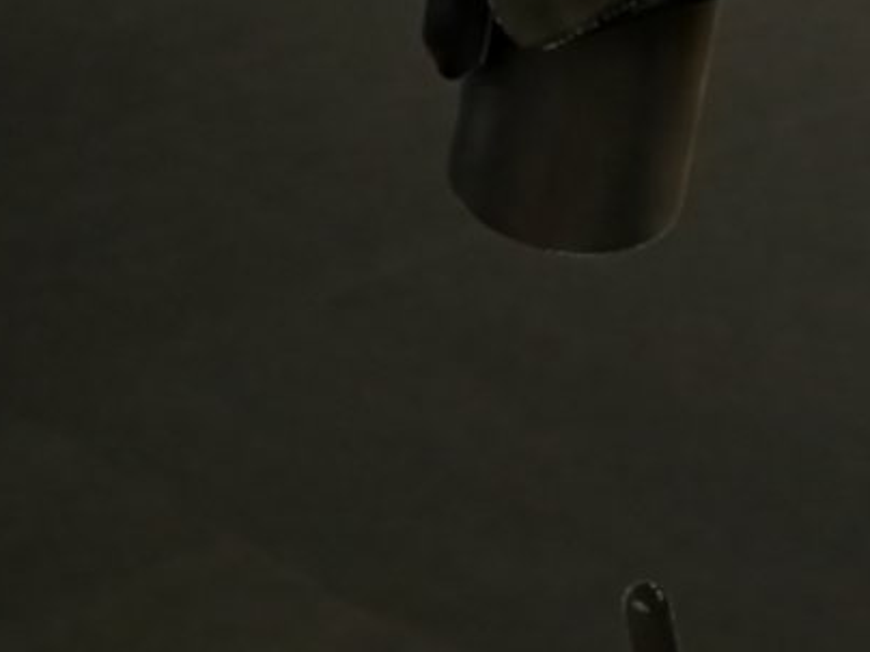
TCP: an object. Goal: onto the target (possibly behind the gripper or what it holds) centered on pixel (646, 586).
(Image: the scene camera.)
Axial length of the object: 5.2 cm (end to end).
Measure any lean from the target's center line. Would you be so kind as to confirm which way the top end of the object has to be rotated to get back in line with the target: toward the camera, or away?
Away
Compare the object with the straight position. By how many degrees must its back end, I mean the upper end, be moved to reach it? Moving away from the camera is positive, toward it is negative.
+9.5°
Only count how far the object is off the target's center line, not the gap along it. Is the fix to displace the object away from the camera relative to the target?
Yes
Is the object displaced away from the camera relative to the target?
No
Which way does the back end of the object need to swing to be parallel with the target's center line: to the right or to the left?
left
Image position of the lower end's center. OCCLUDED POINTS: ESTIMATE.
(563, 188)
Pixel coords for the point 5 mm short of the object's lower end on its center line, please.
(577, 109)
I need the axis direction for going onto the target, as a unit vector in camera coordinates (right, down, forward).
[-0.03, 0.87, 0.50]
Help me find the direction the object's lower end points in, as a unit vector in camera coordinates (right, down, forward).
[-0.21, 0.76, 0.61]
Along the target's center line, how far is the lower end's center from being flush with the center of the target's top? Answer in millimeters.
25 mm
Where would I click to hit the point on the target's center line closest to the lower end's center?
(639, 177)
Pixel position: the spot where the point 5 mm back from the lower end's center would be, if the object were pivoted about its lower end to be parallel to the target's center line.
(561, 101)
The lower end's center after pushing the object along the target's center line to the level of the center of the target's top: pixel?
(572, 599)
